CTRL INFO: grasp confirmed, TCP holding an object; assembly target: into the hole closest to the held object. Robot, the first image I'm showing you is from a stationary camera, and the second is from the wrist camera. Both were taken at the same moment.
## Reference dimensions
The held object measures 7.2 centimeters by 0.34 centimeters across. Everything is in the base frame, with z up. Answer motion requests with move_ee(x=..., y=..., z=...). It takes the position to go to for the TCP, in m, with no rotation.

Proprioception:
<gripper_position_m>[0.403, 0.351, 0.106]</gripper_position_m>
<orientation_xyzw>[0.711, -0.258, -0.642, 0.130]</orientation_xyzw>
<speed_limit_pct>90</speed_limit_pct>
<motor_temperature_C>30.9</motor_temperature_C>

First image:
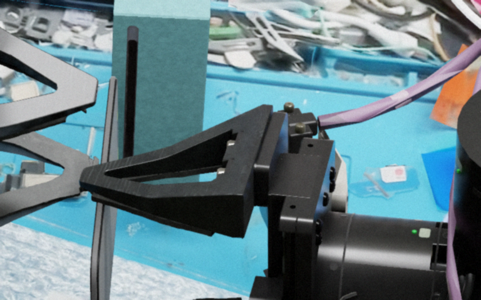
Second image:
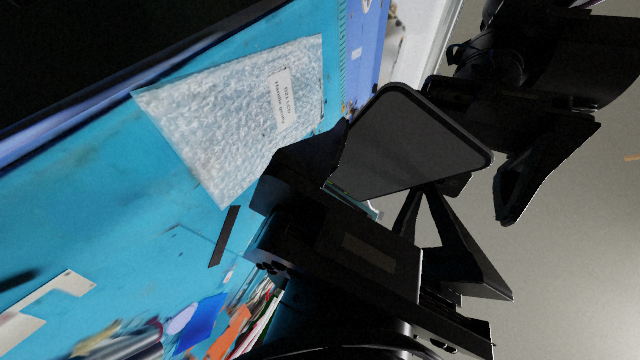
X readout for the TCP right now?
0.403
